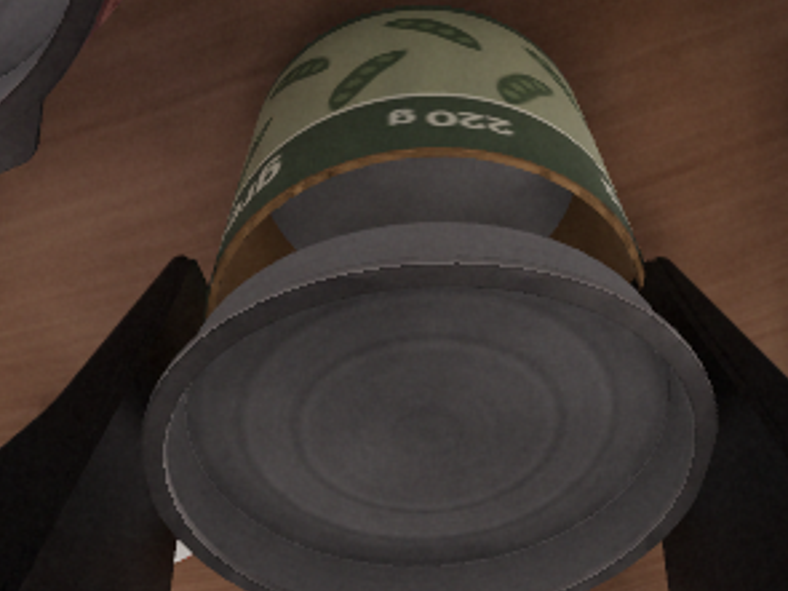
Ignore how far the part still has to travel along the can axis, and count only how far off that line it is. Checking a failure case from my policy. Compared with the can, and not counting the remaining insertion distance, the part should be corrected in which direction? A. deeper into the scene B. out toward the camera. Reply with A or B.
A
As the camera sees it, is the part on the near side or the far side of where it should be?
the near side
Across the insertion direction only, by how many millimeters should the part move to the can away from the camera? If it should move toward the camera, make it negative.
+5 mm
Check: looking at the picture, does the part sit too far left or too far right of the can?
Too far left
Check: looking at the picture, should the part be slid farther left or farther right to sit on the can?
Farther right
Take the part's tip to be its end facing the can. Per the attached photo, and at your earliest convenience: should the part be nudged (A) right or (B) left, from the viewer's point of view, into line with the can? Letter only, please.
A
